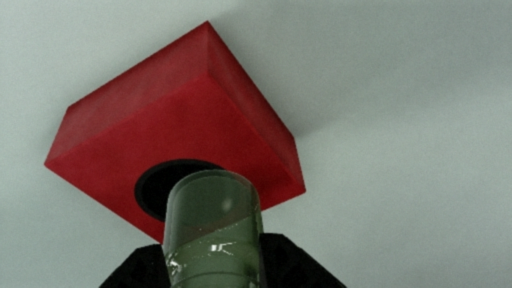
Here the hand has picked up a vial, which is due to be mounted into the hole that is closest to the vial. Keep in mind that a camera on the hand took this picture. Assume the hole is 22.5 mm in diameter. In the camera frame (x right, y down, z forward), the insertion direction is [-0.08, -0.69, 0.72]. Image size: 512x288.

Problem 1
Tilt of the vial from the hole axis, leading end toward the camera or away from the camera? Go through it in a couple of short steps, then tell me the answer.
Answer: If it were straight, the vial would be seen about 52° from end-on
It's seen about 47° from end-on
Its back end leans 52 - 47 = 5° toward the camera, so its leading end points away from the camera
Final answer: away
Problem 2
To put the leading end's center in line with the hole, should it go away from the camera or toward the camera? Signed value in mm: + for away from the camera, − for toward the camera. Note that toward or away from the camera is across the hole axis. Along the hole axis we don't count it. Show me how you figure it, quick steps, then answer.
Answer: Leading end at x=214, y=201, hole at x=188, y=195
Gap along the axis ≈ 4.0 mm
Pushed straight in, it lands at x=213, y=188
Its miss has a component of 6.7 px toward the camera
Scale that way ≈ 2.61 px/mm
Offset = 6.7 / 2.61 = 2.6 mm
Final answer: 2.6
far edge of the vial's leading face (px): x=212, y=230
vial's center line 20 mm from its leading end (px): x=215, y=275
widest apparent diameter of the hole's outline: 92 px
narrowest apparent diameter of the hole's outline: 58 px
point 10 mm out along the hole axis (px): x=186, y=229
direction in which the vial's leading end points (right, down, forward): [-0.10, -0.62, 0.78]
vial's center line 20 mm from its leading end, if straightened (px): x=214, y=280
